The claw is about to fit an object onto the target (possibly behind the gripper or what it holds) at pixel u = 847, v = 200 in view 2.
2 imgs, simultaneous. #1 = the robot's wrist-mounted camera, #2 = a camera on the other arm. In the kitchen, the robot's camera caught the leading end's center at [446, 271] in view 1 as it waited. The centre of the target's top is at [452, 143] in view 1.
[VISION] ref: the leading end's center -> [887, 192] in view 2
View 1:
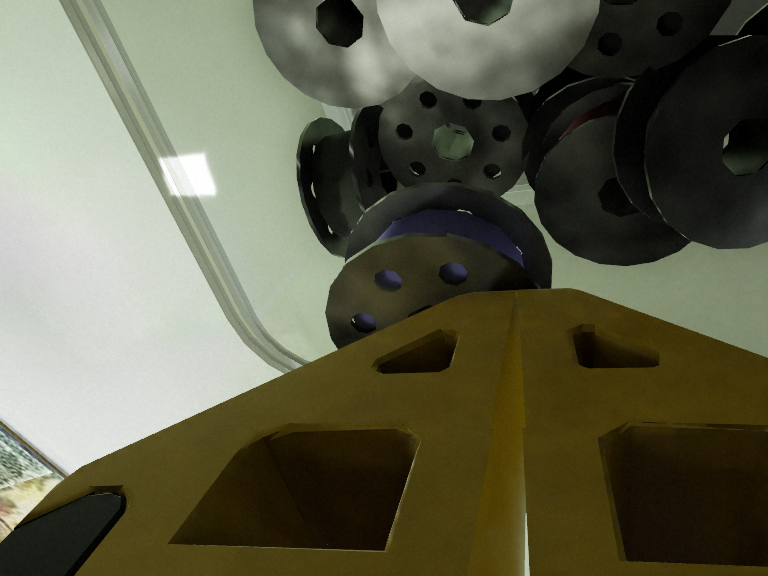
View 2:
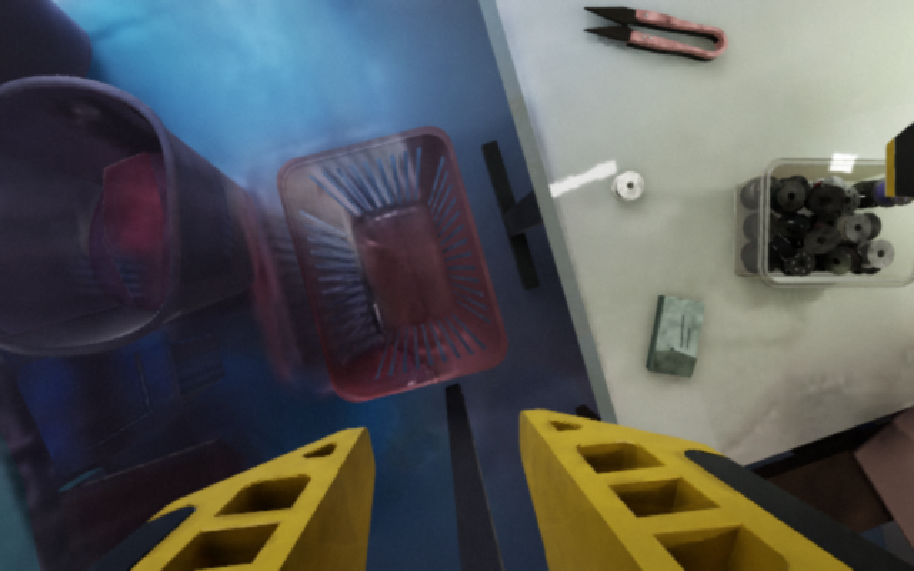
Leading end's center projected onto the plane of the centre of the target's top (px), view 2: [841, 200]
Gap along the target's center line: 29.7 mm
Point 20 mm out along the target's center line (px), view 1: [420, 226]
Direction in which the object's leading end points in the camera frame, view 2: [0.02, -0.03, 1.00]
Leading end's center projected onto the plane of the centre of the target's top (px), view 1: [489, 134]

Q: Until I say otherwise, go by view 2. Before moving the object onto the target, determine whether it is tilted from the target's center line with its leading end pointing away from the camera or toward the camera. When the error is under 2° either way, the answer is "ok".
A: Away

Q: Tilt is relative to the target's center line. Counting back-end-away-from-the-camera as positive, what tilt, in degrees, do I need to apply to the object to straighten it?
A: 4 degrees
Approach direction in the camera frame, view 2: [-0.06, -0.03, 1.00]
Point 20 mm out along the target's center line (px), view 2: [878, 194]
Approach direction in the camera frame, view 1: [0.26, -0.63, 0.73]

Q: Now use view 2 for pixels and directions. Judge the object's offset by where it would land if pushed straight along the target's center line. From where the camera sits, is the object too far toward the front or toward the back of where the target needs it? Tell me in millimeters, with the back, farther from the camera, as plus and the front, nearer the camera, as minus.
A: -5.3 mm

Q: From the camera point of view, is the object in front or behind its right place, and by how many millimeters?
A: In front, 5.3 mm

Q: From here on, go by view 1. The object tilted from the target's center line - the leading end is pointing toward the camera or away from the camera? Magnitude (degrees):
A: 2° away

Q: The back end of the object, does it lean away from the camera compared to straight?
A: No
